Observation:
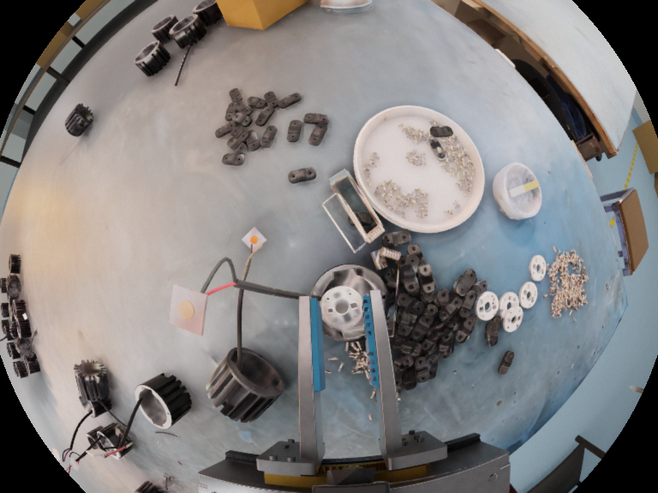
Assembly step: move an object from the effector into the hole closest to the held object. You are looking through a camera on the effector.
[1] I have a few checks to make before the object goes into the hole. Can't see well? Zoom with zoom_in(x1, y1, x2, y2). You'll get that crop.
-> zoom_in(270, 260, 400, 390)
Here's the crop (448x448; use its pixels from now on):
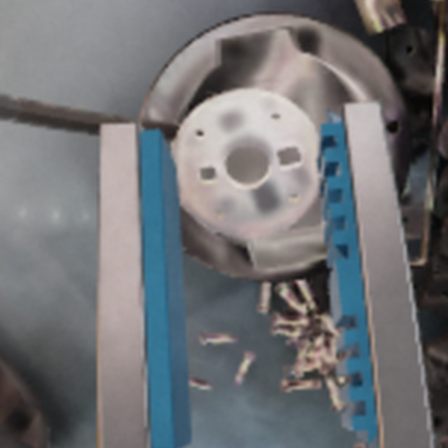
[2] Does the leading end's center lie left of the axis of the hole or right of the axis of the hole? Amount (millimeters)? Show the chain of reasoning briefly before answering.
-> Leading end at [247, 163], hole at [274, 151]
Gap along the axis ≈ 10.9 mm
Pushed straight in, it lands at [247, 153]
Its miss has a component of 26.7 px left
Scale that way ≈ 5.51 px/mm
Offset = 26.7 / 5.51 = 4.8 mm
Answer: left, 4.8 mm
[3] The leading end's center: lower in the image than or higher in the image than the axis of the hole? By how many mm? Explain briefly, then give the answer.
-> Leading end at [247, 163], hole at [274, 151]
Gap along the axis ≈ 10.9 mm
Pushed straight in, it lands at [247, 153]
Its miss has a component of 2.3 px down in the image
Scale that way ≈ 5.4 px/mm
Offset = 2.3 / 5.4 = 0.4 mm
Answer: lower, 0.4 mm
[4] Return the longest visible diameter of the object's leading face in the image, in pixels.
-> 152 px
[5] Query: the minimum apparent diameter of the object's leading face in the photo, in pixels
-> 144 px
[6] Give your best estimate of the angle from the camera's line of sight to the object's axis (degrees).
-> 16°
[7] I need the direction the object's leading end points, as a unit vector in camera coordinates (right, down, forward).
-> [0.05, -0.02, 1.00]
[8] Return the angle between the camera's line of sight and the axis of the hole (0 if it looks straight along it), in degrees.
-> 9°
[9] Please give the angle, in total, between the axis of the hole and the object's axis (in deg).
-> 7°
